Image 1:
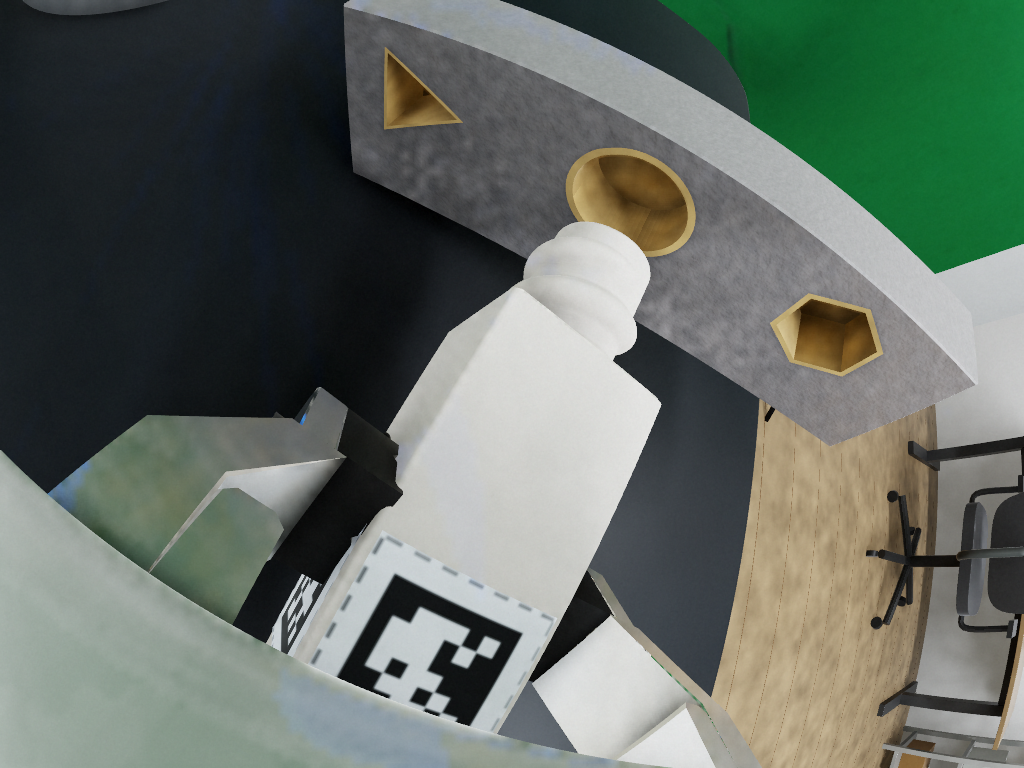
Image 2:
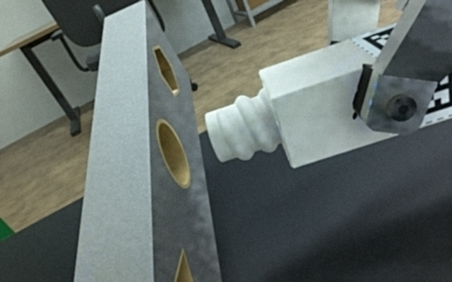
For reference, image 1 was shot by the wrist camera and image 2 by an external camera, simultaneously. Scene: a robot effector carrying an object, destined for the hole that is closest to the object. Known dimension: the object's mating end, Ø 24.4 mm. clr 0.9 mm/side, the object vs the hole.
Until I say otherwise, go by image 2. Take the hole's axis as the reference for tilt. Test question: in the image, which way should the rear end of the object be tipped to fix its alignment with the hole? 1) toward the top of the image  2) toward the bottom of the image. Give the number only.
1
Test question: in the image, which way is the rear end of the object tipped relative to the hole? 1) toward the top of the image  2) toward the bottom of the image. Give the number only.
2
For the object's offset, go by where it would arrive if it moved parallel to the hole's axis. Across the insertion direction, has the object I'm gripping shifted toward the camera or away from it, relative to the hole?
It has shifted away from the camera.
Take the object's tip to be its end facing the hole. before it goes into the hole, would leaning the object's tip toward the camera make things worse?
yes
